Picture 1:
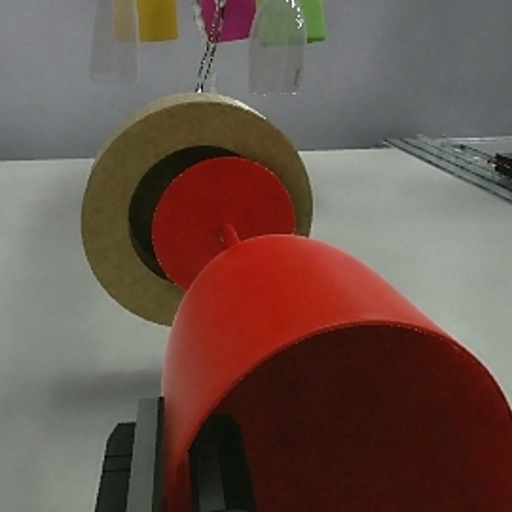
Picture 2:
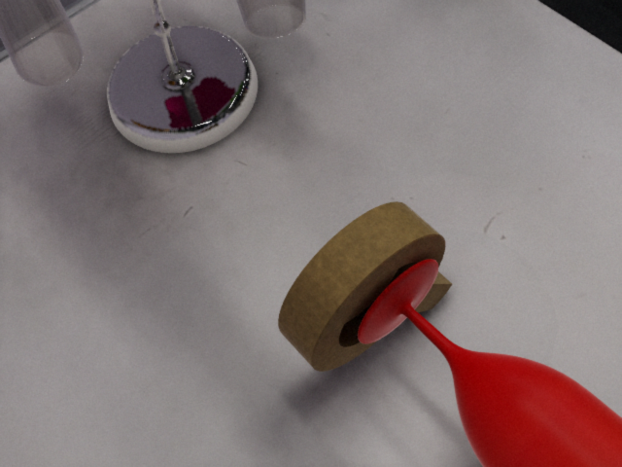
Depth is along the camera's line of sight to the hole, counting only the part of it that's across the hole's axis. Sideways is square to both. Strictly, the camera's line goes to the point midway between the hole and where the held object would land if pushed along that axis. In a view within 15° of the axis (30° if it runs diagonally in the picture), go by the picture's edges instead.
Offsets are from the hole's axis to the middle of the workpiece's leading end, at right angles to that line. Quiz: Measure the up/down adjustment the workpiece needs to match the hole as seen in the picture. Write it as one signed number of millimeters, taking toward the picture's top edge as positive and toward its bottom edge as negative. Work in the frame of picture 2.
-9.9 mm
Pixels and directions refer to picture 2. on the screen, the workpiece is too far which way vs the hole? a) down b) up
b
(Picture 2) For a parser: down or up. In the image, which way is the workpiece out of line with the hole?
up
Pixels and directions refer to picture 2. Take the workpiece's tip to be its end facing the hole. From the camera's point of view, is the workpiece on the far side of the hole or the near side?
The far side
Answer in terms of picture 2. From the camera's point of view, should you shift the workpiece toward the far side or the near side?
The near side
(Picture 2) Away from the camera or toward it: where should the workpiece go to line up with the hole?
Toward it
